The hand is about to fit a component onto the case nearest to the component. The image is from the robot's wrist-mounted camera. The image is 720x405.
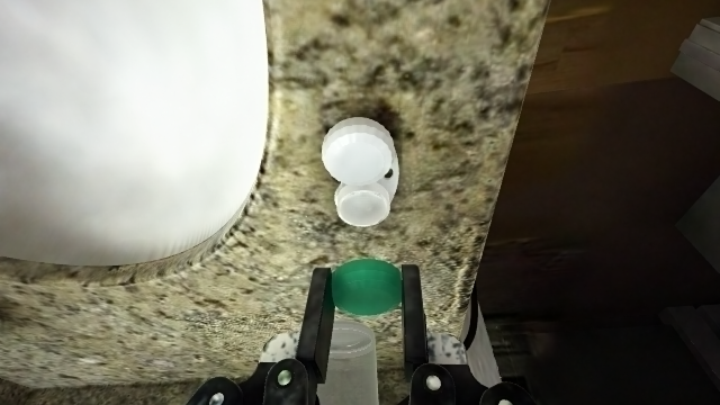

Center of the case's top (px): (363, 209)
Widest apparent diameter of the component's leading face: 74 px
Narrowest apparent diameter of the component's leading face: 42 px
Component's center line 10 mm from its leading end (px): (367, 301)
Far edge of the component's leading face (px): (367, 300)
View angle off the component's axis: 56°
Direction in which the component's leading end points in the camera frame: [-0.01, -0.68, 0.74]
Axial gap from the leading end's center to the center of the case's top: 37.7 mm
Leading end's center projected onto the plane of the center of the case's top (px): (364, 215)
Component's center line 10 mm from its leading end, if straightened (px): (367, 302)
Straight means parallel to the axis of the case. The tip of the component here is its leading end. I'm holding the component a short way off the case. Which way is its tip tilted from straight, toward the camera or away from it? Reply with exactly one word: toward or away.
away
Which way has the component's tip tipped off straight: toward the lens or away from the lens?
Away from the lens, by 3°.
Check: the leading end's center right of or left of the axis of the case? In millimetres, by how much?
Right, 0.2 mm
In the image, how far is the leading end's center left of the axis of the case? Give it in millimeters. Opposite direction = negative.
-0.2
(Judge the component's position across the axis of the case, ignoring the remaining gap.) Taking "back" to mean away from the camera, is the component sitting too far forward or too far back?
too far back
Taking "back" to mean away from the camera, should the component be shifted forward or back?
forward
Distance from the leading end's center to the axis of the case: 4.6 mm
